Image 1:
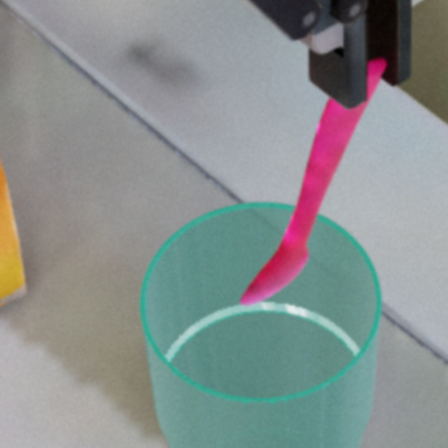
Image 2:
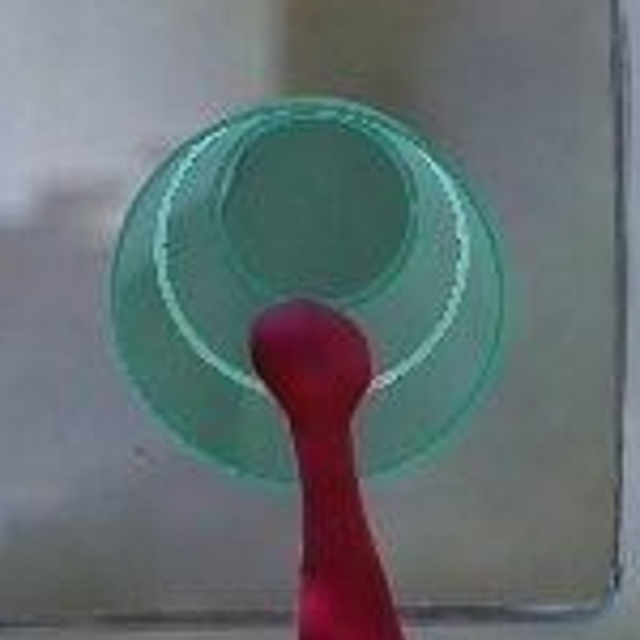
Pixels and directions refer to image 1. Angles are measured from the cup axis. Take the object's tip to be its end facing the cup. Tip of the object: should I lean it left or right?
Right.
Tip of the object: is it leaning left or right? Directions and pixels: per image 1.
Left.
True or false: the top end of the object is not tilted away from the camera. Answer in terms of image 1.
True
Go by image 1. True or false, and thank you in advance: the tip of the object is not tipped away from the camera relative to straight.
False
